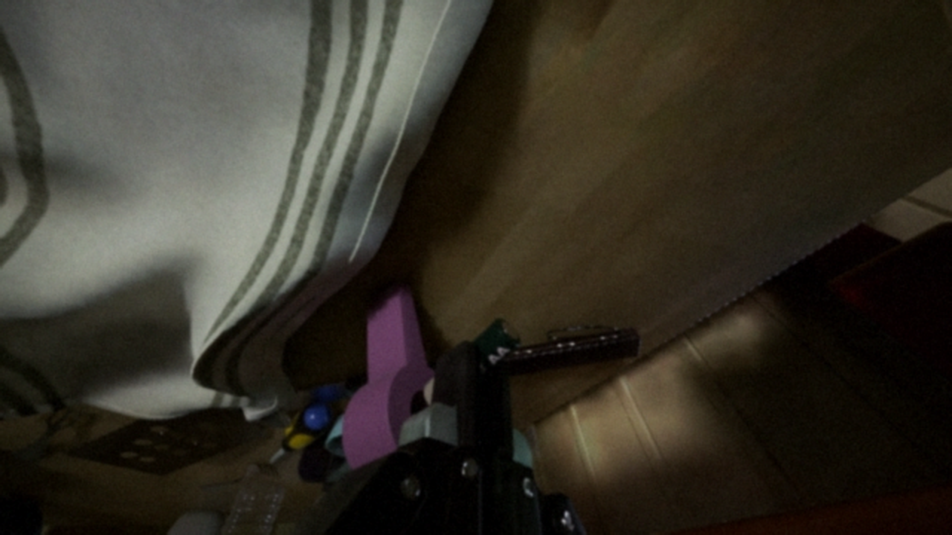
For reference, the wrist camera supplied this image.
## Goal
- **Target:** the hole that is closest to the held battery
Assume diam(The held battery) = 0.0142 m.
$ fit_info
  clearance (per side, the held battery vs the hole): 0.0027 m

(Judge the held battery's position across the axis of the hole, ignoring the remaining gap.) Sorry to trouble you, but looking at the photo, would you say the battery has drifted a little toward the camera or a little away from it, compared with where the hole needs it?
toward

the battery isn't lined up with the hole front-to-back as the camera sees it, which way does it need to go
back, away from the camera

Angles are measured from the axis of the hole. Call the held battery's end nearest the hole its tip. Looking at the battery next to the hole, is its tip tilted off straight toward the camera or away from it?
Its tip is tilted off away from the camera.

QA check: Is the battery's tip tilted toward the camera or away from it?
The tip is tilted 4° away from the camera.

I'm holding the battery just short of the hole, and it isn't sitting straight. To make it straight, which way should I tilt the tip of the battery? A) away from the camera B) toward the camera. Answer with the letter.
B

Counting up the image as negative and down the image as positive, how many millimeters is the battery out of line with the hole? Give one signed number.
-3.7 mm

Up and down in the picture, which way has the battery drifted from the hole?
Up

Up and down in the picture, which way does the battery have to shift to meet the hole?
Down

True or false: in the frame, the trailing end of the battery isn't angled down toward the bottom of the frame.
True
